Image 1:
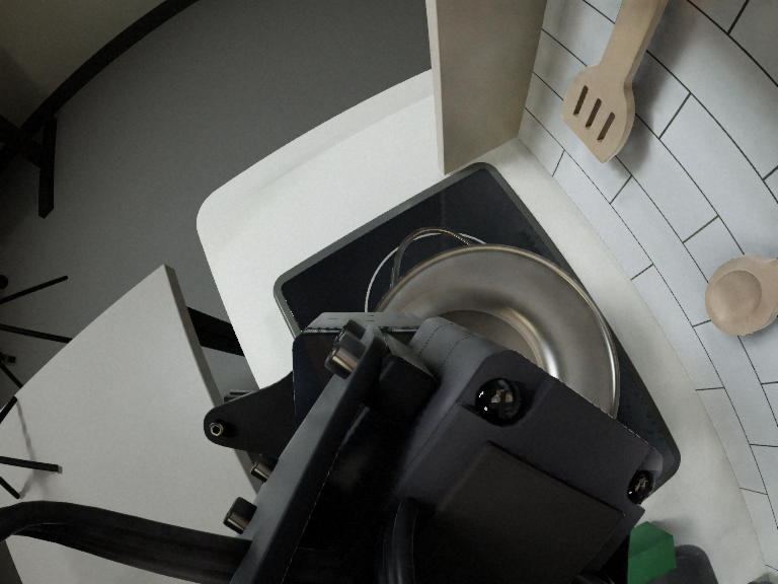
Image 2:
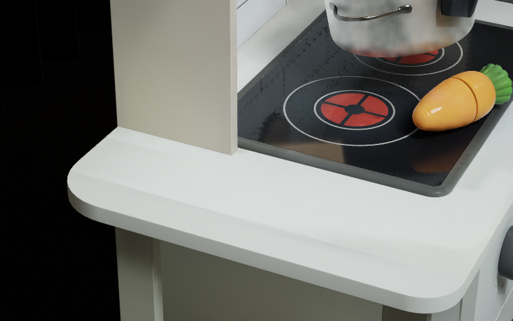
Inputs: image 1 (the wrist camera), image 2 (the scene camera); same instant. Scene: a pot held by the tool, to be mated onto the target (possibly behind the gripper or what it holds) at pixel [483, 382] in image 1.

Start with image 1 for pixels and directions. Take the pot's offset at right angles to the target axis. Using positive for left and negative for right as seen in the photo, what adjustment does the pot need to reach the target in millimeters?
-12.0 mm

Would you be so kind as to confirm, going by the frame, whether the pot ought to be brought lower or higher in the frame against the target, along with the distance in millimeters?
Higher, 3.7 mm

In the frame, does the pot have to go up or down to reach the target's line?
It has to go up in the frame.

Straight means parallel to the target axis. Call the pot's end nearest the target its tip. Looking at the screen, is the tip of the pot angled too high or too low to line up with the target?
Too low

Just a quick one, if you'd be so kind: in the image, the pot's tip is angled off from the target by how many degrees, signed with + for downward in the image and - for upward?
+1.7°

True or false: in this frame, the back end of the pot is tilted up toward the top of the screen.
True

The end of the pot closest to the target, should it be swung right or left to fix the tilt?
It should be swung right.

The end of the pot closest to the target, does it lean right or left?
It leans left.
